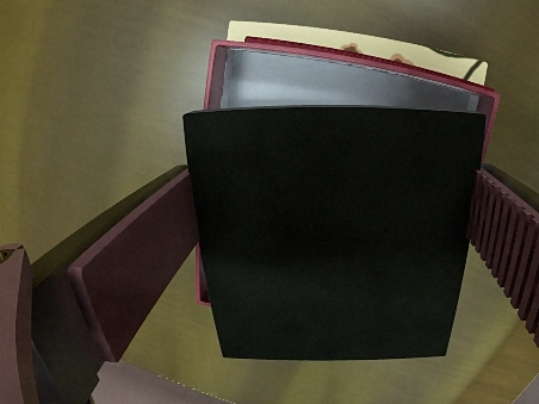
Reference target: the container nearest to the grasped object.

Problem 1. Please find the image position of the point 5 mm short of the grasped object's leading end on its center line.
[334, 251]

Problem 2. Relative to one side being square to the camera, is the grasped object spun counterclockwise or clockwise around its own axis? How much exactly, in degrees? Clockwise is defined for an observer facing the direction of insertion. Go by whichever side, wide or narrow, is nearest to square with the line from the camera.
clockwise, 1 degree

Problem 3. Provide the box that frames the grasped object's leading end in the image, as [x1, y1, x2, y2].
[192, 110, 476, 343]

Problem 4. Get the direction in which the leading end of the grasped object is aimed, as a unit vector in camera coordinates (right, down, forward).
[-0.02, -0.43, 0.90]

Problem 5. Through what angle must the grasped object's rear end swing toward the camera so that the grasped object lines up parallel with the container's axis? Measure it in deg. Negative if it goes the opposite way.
1

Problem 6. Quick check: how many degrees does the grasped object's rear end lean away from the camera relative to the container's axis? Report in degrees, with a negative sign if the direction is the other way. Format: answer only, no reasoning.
1

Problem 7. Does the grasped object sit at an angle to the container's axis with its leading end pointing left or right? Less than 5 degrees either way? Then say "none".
none

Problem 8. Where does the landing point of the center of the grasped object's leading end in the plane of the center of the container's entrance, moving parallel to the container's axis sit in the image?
[334, 240]

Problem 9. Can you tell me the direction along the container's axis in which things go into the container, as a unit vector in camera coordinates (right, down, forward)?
[-0.01, -0.40, 0.91]

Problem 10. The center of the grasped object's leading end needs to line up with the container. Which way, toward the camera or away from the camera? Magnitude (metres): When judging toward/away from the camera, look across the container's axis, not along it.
toward, 0.0108 m

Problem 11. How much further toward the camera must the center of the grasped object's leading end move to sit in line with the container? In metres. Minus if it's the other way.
0.0108

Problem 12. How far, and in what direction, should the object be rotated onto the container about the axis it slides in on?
10 degrees clockwise

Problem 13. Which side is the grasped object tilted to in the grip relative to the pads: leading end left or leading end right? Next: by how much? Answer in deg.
left, 1 degree

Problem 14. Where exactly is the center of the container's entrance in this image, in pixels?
[333, 206]

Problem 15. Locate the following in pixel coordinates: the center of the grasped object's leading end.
[334, 243]

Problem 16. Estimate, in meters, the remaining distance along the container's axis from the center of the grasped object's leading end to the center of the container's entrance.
0.0021 m
